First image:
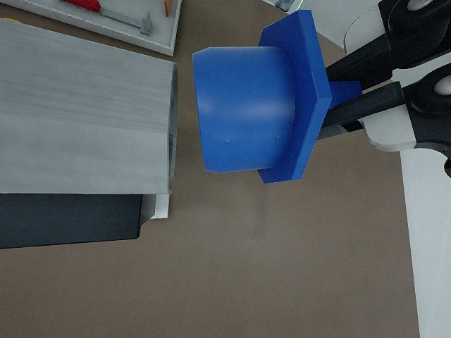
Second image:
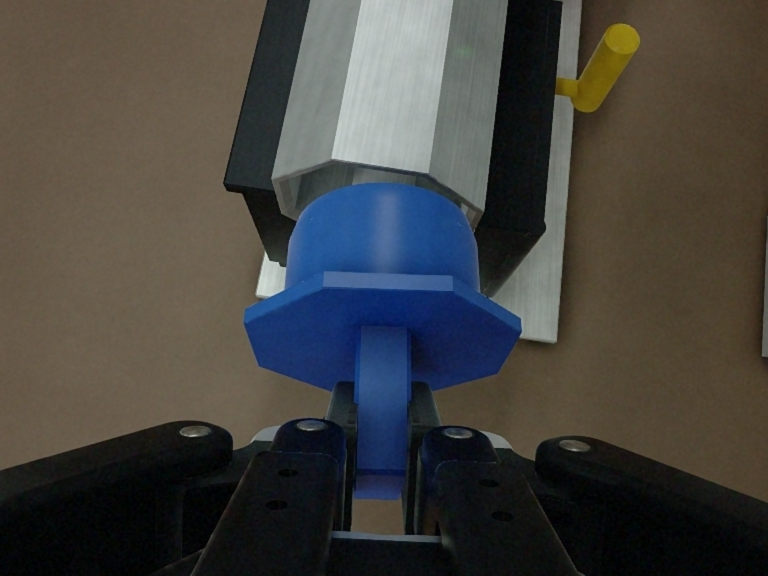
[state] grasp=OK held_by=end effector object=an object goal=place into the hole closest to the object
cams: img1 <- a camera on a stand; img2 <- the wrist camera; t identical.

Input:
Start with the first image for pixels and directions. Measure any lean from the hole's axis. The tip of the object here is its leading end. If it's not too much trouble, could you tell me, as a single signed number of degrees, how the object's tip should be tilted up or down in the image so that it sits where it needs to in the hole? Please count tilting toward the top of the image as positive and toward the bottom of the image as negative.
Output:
+12°

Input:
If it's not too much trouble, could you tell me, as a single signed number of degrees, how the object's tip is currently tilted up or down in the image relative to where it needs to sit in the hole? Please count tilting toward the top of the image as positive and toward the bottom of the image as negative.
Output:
-12°

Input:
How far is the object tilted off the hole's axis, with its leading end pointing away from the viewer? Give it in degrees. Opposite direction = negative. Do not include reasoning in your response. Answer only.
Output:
8

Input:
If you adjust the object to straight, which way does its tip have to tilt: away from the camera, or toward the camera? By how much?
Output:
Toward the camera, 8 degrees

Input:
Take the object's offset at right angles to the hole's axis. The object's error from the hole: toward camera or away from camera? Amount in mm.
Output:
Toward camera, 10 mm.

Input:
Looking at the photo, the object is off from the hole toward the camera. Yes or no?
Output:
Yes
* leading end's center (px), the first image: (200, 119)
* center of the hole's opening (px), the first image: (174, 134)
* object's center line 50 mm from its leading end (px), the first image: (306, 113)
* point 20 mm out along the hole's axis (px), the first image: (214, 139)
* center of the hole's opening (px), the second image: (376, 213)
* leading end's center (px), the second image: (383, 234)
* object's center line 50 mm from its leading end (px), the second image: (379, 420)
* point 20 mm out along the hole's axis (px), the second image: (365, 279)
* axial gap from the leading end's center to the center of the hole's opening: 11 mm
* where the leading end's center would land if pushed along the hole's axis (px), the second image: (389, 197)
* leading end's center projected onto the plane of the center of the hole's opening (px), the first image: (173, 115)

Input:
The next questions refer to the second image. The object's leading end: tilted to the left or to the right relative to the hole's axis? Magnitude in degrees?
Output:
left, 7°

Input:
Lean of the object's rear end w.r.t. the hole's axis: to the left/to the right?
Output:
right

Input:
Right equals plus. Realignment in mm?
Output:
-3 mm

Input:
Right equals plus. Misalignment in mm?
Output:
3 mm
